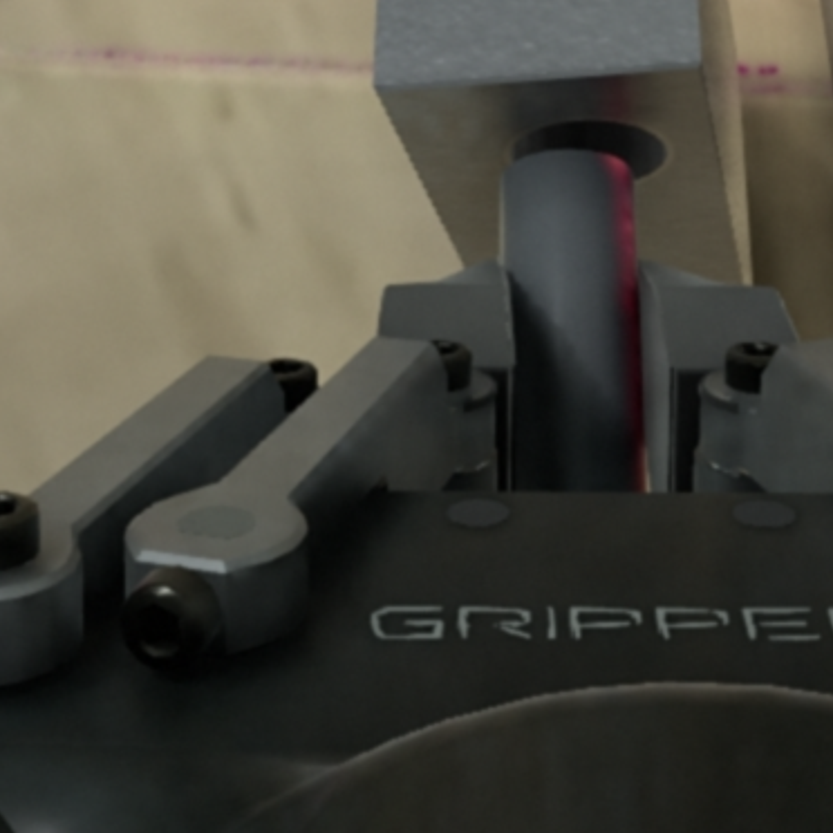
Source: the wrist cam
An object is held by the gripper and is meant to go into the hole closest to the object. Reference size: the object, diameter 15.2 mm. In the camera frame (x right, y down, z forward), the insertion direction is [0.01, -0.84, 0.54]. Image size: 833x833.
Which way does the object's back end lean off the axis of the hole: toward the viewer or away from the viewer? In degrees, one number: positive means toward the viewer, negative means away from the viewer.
+1
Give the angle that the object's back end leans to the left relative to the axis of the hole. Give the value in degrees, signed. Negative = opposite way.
0
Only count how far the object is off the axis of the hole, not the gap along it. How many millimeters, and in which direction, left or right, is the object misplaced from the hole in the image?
2.5 mm, left
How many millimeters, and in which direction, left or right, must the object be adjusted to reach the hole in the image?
2.5 mm, right
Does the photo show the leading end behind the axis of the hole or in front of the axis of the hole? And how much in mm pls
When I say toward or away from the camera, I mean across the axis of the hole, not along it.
0.0 mm
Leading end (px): (567, 179)
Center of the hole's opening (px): (588, 155)
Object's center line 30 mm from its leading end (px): (573, 435)
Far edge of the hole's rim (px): (589, 187)
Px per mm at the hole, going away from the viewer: 3.7
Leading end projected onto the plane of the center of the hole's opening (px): (567, 155)
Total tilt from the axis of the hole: 1 degree
